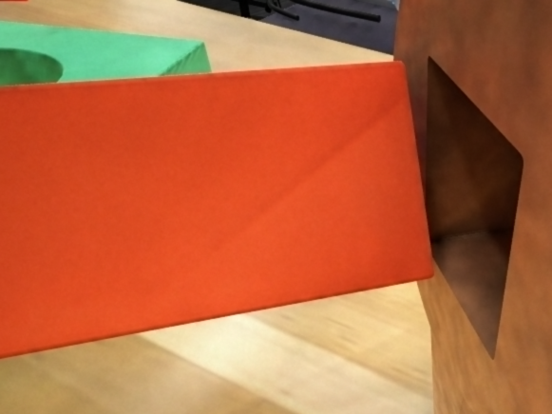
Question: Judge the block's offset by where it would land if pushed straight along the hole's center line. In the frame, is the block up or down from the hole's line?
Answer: It's up from the line in the frame.
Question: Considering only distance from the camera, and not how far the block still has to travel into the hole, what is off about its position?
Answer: It is too far from the camera
